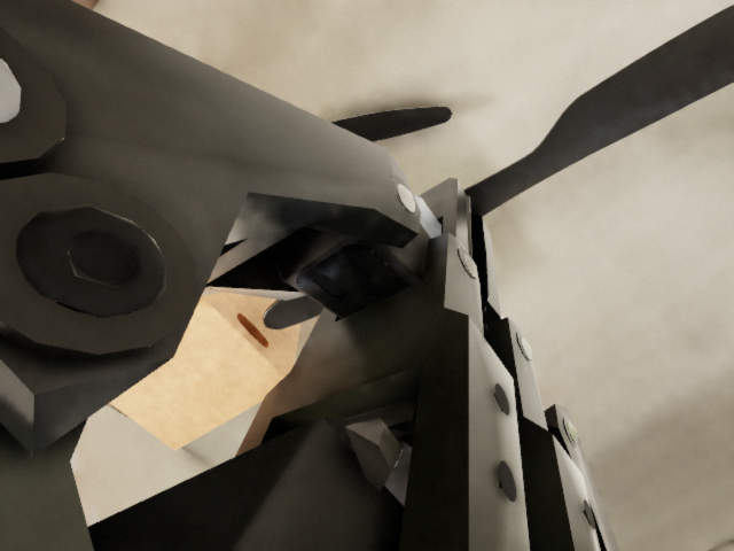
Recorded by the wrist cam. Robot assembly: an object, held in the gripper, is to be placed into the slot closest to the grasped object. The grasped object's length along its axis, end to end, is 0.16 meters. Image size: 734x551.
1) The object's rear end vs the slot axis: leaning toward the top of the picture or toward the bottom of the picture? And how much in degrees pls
1° down
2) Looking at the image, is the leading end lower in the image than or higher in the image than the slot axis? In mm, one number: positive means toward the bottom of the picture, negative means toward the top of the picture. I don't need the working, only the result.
0.4
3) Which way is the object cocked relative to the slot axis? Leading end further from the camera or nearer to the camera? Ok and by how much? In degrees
5° further
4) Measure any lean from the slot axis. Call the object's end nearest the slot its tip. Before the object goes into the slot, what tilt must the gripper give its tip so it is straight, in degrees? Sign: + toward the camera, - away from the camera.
+5°
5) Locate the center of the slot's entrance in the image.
[253, 330]
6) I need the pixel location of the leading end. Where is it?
[266, 324]
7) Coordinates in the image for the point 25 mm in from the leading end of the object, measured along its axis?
[326, 288]
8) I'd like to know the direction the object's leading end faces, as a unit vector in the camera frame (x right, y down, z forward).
[-0.82, 0.48, 0.32]
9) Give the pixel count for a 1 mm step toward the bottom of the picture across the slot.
3.1
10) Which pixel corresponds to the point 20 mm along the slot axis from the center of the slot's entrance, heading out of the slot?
[301, 300]
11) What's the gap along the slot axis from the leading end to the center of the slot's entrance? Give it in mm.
5.0 mm
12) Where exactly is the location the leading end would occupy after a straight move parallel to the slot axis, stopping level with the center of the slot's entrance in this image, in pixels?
[254, 331]
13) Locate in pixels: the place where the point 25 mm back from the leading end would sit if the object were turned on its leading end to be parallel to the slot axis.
[328, 285]
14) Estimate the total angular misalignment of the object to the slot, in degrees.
6
